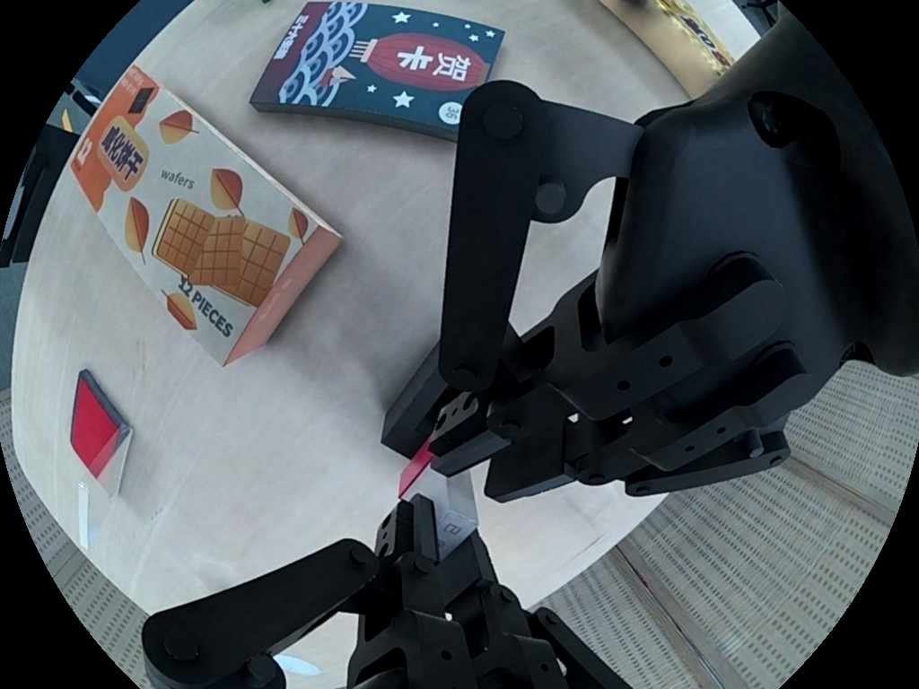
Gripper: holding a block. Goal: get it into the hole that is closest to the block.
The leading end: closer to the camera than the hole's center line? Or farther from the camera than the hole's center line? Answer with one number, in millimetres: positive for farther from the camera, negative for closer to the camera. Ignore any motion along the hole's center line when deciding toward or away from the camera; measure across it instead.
23.2
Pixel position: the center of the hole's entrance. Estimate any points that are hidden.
(453, 410)
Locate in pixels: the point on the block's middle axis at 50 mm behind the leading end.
(436, 519)
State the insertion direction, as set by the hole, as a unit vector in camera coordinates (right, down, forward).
[-0.14, -0.20, 0.97]
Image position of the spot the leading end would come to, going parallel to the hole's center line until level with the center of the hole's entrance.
(432, 453)
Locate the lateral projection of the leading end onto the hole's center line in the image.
(454, 414)
